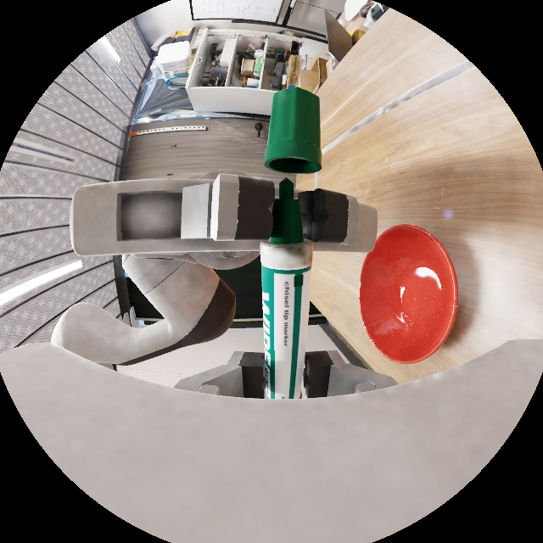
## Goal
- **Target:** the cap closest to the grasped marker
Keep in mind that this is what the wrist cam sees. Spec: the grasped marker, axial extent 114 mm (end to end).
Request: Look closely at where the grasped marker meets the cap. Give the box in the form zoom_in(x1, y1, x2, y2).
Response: zoom_in(210, 120, 380, 290)
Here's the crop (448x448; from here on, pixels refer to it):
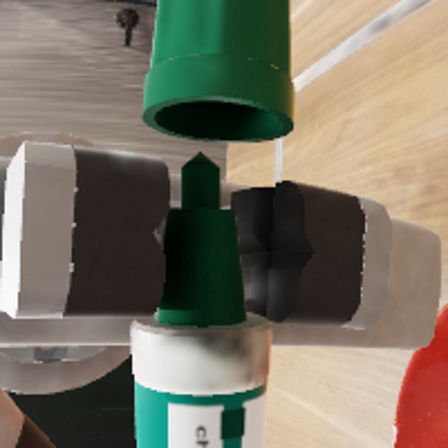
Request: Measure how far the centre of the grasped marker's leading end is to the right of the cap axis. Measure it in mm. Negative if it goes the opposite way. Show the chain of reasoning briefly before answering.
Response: Leading end at (200, 151), cap at (218, 122)
Gap along the axis ≈ 3.8 mm
Pushed straight in, it lands at (202, 121)
Its miss has a component of 16.1 px left
Scale that way ≈ 8.62 px/mm
Offset = 16.1 / 8.62 = 1.9 mm
=> -1.9
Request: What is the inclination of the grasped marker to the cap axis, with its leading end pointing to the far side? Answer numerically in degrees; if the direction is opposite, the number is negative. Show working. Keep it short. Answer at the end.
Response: If it were straight, the grasped marker would be seen about 75° from end-on
It's seen about 81° from end-on
Its tail end leans 81 - 75 = 6° to the far side, so its leading end points to the near side
=> -6
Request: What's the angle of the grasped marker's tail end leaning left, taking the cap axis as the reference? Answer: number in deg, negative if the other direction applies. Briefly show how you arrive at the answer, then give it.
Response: Leading end at (200, 151)
30 mm back along its center line: (201, 397)
If it were straight, that would be at (183, 404)
The difference has a component of 16.8 px right
At about 8.24 px/mm, that's 16.8 / 8.24 = 2.0 mm
Its tail end leans asin(2.0 / 30) = 4° that way, so its leading end points left
=> -4
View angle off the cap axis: 72°
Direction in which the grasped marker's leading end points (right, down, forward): [-0.02, -0.95, -0.32]
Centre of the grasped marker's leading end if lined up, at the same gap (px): (216, 152)
